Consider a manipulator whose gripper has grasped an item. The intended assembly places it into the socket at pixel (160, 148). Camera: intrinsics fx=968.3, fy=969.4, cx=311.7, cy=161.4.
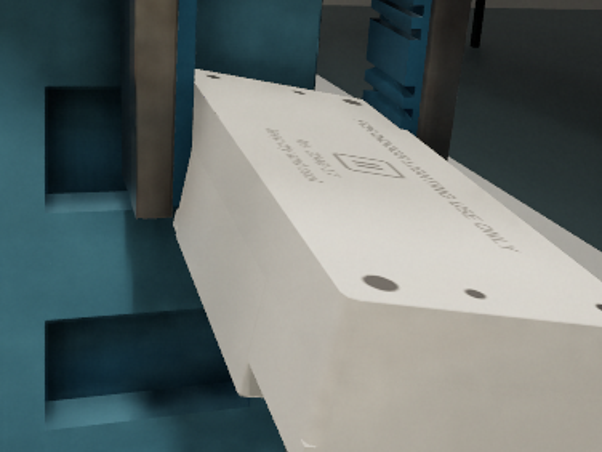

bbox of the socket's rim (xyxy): [44, 86, 272, 213]
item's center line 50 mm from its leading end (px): (351, 232)
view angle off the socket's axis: 20.1 degrees
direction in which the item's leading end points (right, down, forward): [-0.28, -0.32, 0.91]
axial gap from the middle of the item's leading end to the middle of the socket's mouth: 4 mm
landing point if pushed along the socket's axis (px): (262, 126)

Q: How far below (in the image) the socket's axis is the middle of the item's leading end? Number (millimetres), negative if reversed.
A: -2

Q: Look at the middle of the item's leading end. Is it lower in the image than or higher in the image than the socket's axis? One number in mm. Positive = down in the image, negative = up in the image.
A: -2

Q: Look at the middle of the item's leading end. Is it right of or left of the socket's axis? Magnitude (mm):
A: right, 20 mm

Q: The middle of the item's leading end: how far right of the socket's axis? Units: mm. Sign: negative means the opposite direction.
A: 20

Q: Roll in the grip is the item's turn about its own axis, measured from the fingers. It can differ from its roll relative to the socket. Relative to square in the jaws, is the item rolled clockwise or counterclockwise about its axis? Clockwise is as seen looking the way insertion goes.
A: clockwise

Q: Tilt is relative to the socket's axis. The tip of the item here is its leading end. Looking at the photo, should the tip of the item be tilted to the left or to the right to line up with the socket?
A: To the left.

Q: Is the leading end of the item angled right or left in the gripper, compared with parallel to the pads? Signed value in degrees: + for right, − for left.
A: 0.3

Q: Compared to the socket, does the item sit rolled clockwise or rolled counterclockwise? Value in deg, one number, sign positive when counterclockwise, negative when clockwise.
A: -9.4

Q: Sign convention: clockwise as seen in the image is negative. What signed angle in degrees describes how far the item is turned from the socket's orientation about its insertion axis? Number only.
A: -9.4

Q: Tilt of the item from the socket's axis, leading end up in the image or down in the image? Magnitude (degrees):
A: up, 0.8 degrees

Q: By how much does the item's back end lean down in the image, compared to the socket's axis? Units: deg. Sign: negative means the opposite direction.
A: 0.8
